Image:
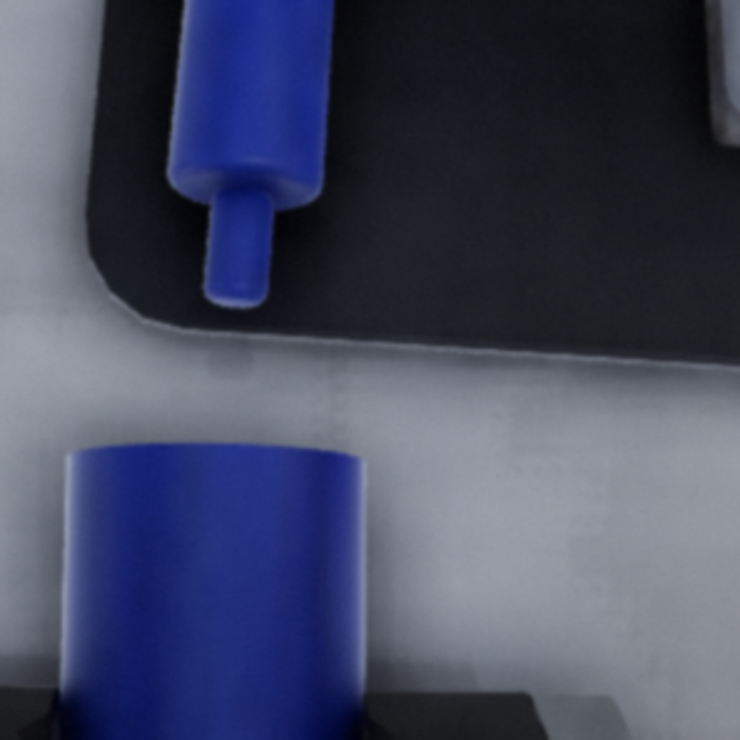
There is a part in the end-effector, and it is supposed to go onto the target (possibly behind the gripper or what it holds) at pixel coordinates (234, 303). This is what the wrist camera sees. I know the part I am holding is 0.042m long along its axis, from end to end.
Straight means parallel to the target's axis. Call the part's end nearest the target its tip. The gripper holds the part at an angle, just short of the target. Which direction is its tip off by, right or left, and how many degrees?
Left, 3 degrees
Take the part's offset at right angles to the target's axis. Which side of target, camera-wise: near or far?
Near.
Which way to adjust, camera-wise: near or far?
Far.
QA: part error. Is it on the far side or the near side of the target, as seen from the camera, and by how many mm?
Near side, 3 mm
